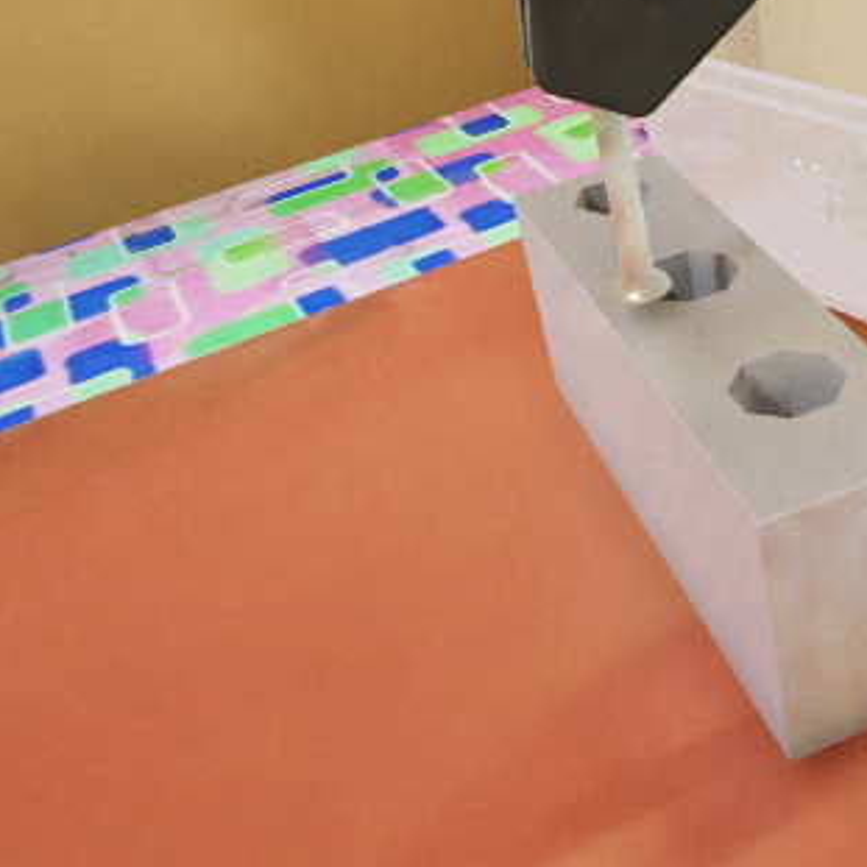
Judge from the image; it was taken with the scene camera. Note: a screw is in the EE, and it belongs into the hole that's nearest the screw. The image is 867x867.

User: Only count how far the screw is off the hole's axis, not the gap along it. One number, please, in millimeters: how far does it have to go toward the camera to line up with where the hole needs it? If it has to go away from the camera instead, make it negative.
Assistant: -6.7 mm

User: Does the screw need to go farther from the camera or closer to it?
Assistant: Farther from the camera, by 6.7 mm.

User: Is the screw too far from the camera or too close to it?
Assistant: Too close to the camera, by 6.7 mm.

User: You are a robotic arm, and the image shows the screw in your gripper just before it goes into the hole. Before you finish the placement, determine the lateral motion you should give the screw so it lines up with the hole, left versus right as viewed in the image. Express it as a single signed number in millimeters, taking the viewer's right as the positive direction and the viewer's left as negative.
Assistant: +6.3 mm

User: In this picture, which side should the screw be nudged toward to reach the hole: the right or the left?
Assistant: It should be nudged toward the right.
